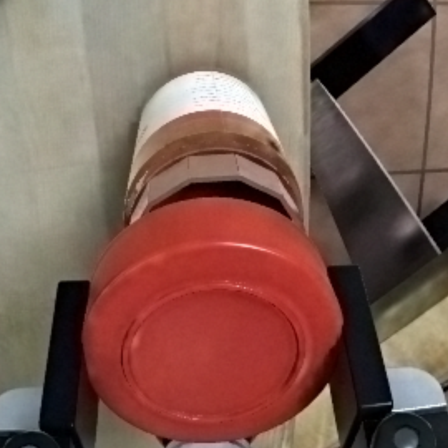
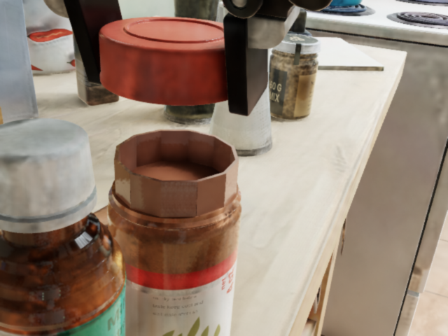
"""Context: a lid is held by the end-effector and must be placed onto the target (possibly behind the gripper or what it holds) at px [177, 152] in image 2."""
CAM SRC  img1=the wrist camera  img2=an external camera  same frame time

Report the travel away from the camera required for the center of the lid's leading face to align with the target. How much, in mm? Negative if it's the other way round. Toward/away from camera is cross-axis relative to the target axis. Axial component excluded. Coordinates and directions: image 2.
-5.4
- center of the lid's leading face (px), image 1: [209, 305]
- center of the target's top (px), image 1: [218, 257]
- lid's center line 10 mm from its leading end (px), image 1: [211, 332]
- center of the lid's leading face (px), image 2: [175, 80]
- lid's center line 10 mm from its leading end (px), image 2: [176, 54]
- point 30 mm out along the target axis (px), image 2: [178, 79]
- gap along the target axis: 28.0 mm
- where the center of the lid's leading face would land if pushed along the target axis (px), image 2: [174, 147]
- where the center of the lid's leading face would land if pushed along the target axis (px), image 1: [204, 244]
